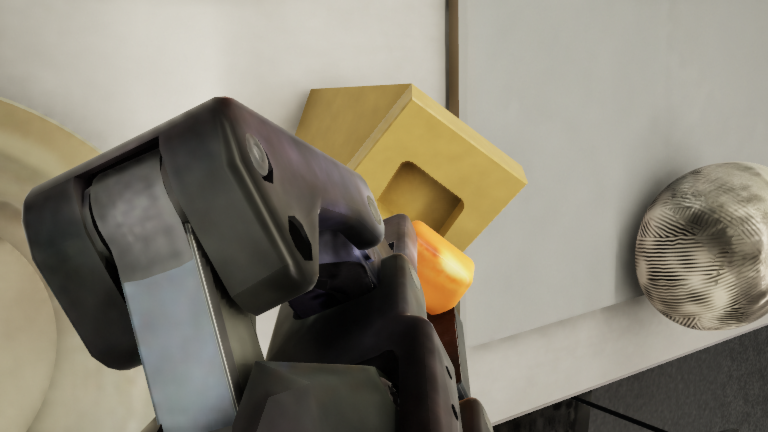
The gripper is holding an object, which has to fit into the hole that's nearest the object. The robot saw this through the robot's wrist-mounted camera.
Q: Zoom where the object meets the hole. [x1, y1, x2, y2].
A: [320, 100, 540, 320]
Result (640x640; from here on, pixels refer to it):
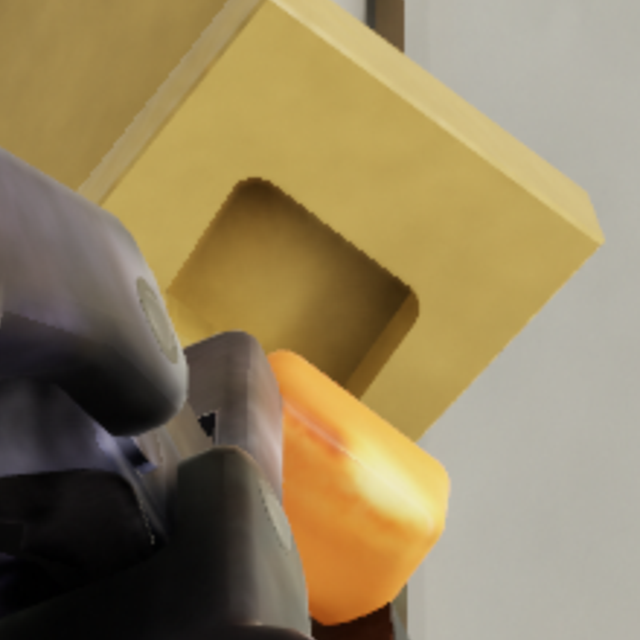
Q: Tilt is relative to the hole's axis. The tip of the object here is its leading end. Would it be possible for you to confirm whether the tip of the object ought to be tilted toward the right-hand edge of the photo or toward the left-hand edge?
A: It ought to be tilted toward the left-hand edge.
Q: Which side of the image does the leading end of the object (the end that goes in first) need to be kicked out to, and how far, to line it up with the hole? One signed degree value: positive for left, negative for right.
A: 4°
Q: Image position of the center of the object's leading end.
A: (323, 461)
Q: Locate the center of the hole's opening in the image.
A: (291, 306)
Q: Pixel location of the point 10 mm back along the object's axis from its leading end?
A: (317, 516)
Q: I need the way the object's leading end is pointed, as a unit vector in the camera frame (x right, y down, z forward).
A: [0.11, -0.43, 0.90]
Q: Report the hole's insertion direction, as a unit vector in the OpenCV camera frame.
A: [0.03, -0.45, 0.89]
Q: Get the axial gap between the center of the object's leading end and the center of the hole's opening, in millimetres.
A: 33
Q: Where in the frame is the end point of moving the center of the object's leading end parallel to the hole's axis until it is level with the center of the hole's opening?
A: (313, 306)
